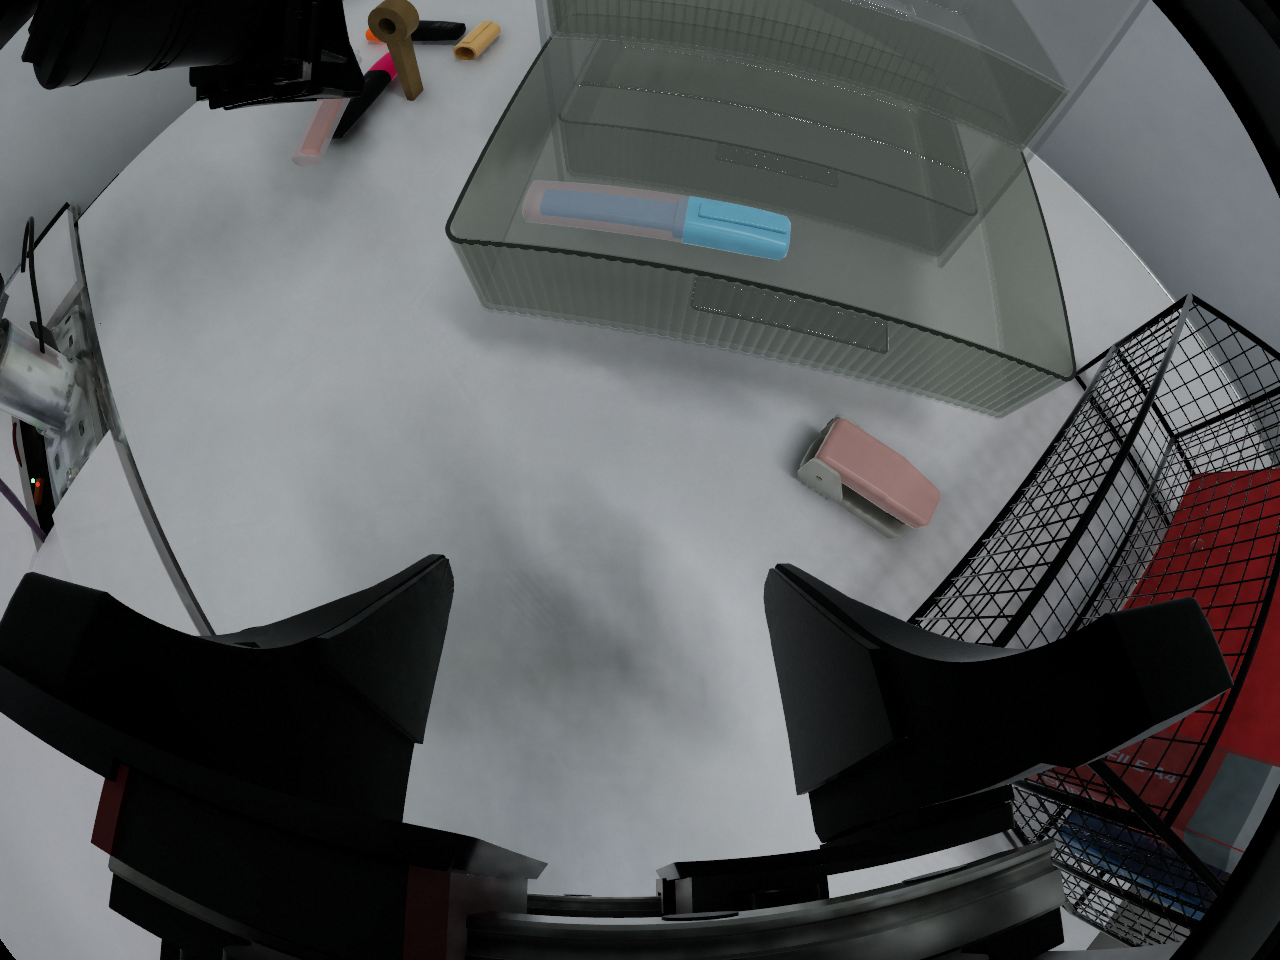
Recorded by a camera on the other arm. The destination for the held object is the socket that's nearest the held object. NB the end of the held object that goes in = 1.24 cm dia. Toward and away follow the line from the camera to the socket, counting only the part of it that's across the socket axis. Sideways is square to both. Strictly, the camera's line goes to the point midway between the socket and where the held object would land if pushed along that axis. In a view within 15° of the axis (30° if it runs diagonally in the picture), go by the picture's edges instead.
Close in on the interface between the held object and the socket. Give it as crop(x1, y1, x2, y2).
crop(330, 0, 430, 100)
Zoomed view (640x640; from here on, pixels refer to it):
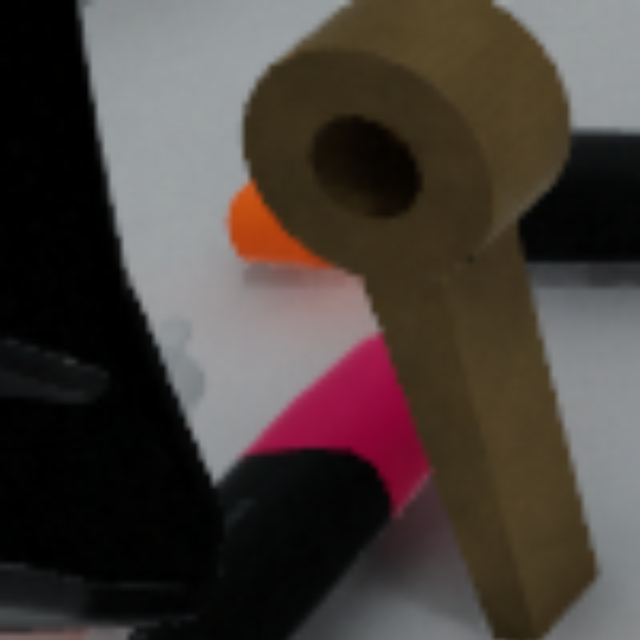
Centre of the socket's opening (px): x=365, y=168
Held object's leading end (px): x=181, y=319
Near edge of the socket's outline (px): x=400, y=137
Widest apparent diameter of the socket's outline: 121 px
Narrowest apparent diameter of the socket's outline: 90 px
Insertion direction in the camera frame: [0.32, -0.92, 0.23]
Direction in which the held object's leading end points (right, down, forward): [0.21, -0.98, -0.03]
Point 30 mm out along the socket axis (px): x=203, y=315
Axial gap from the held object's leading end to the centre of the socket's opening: 34.5 mm
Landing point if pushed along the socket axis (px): x=368, y=149
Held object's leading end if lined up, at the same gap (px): x=178, y=338
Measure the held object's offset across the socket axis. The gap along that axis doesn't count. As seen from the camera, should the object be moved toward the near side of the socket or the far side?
far
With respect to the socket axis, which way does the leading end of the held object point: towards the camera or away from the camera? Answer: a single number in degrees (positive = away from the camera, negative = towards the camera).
-3
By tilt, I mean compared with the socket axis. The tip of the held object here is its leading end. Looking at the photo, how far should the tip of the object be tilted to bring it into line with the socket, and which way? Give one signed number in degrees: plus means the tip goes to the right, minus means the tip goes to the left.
16°
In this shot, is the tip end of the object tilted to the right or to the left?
It's tilted to the left.
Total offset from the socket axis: 2.9 mm
